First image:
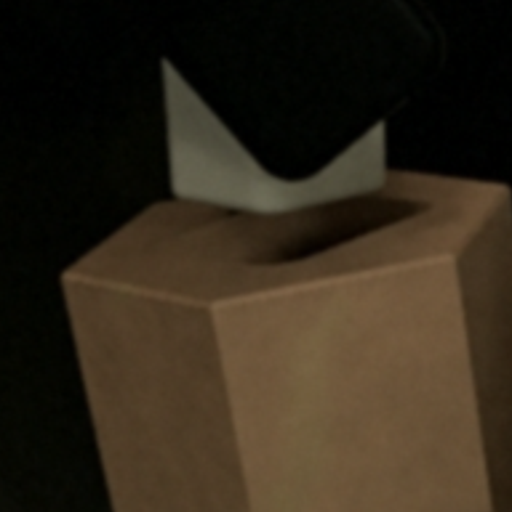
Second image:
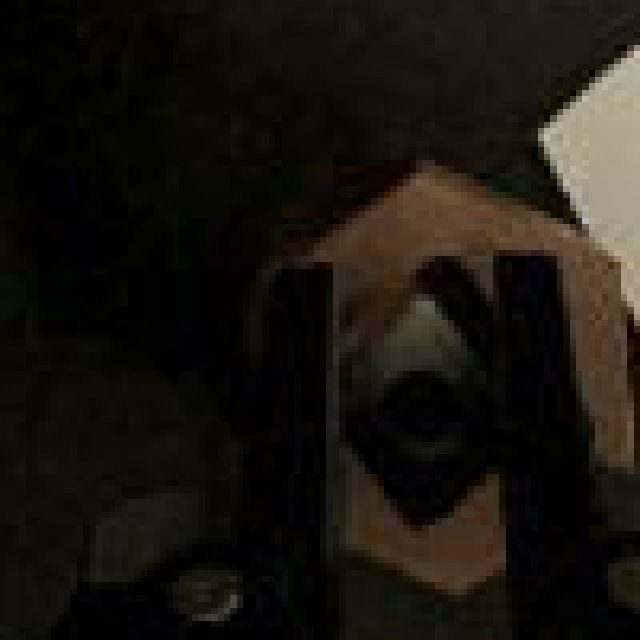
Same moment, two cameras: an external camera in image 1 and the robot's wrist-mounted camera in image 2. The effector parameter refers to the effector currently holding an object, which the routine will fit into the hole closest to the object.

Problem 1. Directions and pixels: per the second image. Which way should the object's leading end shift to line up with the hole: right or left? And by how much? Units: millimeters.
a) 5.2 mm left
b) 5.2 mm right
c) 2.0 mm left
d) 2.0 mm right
d

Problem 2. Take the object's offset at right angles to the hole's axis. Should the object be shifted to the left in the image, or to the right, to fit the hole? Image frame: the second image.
It should be shifted to the right.

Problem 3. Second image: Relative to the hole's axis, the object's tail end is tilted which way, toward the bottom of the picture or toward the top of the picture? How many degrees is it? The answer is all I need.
7° up

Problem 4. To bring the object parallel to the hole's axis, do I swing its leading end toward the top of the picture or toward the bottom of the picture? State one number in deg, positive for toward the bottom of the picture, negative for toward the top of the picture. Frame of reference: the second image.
-7
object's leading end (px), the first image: (280, 193)
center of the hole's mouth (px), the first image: (292, 227)
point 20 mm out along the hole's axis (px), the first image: (258, 34)
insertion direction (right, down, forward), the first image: [0.10, 0.92, 0.38]
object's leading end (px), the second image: (420, 399)
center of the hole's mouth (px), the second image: (438, 389)
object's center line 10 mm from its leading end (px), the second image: (419, 409)
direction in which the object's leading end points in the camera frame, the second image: [0.03, -0.04, 1.00]
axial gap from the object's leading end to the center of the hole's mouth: 3.2 mm
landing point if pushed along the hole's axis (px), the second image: (420, 393)
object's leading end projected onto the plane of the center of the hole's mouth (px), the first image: (286, 223)

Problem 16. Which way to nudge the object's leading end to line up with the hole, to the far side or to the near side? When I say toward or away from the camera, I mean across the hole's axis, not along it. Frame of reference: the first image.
near side

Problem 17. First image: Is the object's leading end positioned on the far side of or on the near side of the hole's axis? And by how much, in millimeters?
1.9 mm to the far side
